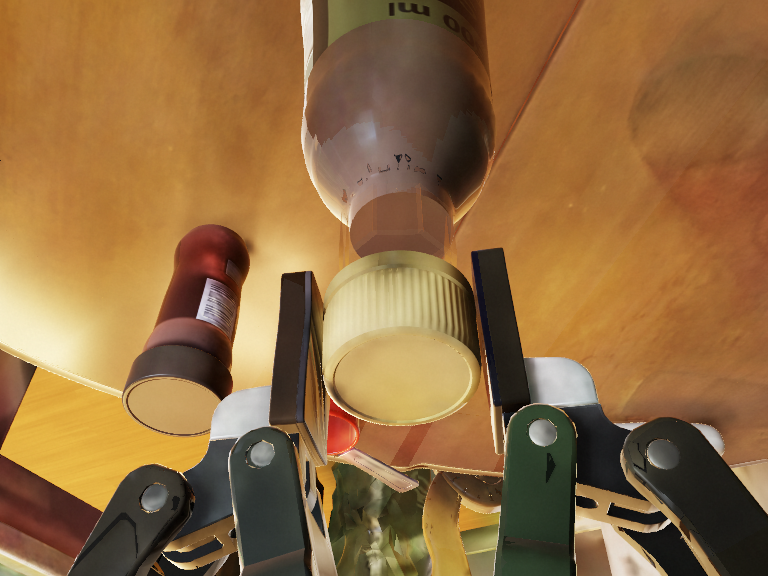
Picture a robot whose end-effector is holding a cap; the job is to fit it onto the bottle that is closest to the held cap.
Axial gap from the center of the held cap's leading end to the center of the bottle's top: 0.75 cm
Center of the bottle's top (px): (398, 274)
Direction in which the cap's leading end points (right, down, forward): [0.00, -0.70, 0.72]
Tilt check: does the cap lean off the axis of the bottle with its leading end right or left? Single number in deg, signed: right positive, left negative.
-0.2
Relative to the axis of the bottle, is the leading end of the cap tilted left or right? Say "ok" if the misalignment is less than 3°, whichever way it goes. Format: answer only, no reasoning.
ok
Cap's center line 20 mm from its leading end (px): (401, 379)
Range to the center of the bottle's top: 16.1 cm
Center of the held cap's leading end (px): (399, 307)
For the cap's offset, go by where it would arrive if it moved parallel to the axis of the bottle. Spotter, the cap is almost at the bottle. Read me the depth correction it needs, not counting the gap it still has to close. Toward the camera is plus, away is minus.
+2.8 mm
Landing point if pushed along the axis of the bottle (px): (398, 283)
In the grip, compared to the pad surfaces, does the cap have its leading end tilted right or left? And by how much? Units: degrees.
Right, 0.3°
